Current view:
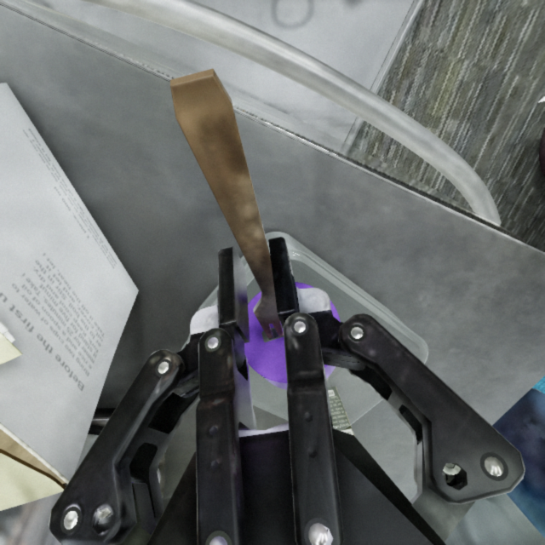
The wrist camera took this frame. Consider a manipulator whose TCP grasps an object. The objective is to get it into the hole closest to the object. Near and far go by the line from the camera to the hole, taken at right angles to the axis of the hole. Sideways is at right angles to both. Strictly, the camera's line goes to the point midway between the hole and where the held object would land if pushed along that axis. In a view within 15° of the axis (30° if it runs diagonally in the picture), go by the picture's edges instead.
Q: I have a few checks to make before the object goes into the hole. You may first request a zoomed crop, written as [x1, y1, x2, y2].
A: [240, 240, 370, 370]
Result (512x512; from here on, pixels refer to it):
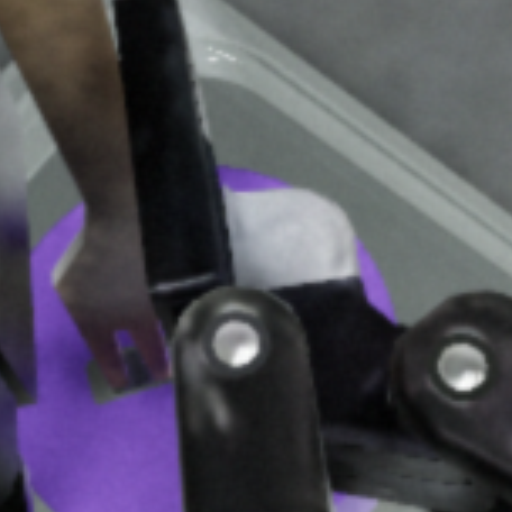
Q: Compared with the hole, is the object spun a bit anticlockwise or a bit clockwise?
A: clockwise
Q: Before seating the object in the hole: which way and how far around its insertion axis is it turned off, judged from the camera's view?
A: clockwise 7°
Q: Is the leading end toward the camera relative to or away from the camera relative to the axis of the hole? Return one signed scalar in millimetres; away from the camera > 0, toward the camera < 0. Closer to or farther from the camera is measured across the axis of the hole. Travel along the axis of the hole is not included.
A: -3.4
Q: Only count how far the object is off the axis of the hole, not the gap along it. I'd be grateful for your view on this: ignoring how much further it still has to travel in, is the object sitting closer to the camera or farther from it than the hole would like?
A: closer
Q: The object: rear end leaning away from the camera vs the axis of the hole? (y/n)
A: yes
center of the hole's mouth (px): x=190, y=351
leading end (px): x=183, y=367
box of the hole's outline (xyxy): [104, 307, 278, 395]
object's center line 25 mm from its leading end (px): x=161, y=309
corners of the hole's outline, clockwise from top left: x=104, y=359, x=266, y=307, x=278, y=343, x=113, y=395
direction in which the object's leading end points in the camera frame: [0.16, 0.50, 0.85]
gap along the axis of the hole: 4.5 mm
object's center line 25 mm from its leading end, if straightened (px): x=161, y=322
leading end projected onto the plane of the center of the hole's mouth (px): x=186, y=375
